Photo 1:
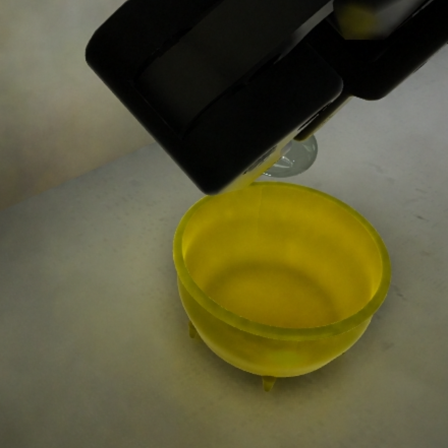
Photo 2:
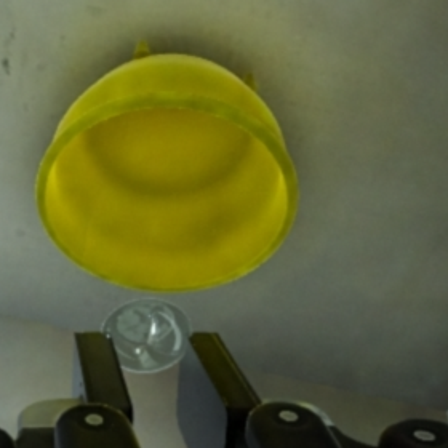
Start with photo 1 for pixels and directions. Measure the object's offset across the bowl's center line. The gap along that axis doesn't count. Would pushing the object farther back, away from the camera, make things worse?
Yes

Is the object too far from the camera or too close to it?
Too far from the camera, by 4.4 mm.

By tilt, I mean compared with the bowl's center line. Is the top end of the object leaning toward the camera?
Yes

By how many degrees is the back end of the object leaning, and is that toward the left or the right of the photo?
3°, toward the left.

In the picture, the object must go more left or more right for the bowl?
More right
